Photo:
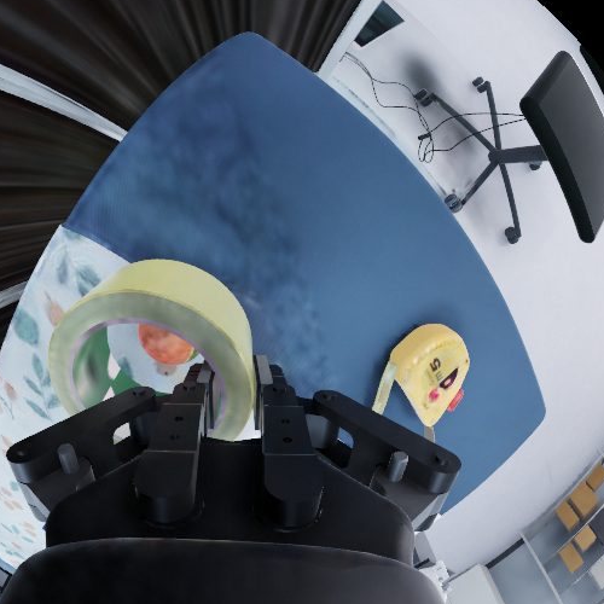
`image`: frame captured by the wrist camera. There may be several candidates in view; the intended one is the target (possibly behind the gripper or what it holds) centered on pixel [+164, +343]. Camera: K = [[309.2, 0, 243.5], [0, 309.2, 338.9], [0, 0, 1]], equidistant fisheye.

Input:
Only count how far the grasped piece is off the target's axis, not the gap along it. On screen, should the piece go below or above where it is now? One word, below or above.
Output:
below
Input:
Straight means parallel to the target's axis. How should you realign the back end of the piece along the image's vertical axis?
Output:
Tilt it up
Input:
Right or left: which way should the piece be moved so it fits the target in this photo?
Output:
left
